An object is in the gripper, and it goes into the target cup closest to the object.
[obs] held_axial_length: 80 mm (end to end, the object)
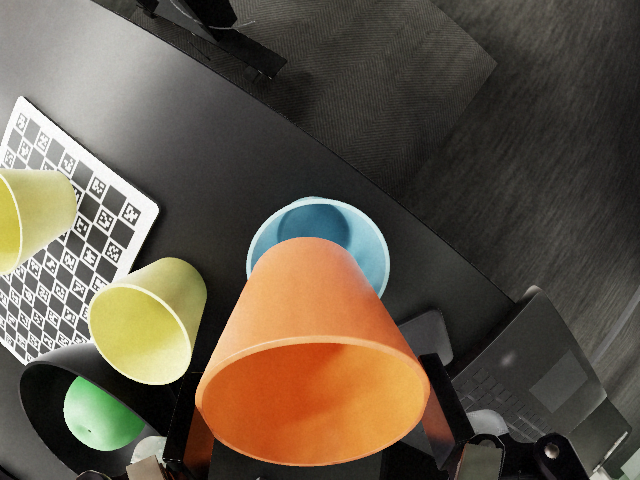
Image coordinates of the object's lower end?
[306, 285]

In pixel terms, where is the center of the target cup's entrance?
[319, 271]

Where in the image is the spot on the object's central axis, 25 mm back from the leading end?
[308, 316]

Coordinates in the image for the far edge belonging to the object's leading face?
[311, 327]

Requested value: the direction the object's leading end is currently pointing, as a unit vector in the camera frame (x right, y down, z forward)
[-0.07, -0.44, 0.90]

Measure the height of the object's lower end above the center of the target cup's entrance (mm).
6.8

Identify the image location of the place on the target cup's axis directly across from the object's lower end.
[319, 276]

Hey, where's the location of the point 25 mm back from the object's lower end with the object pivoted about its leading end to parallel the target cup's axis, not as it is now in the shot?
[307, 308]

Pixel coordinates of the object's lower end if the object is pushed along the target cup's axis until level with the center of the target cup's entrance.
[306, 280]

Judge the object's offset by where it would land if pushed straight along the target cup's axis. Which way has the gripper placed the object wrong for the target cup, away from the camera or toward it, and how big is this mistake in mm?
Away from the camera, 4.7 mm.

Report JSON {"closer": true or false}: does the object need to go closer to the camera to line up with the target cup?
{"closer": true}

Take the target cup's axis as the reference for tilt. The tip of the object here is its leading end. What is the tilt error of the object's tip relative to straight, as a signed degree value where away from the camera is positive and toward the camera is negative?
-10.1°

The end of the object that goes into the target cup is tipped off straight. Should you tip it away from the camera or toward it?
away

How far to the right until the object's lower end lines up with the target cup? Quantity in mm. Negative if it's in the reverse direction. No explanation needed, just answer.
7.4

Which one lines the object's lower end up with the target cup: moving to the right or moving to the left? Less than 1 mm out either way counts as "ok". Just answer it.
right

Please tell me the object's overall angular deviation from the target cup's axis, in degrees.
10.1
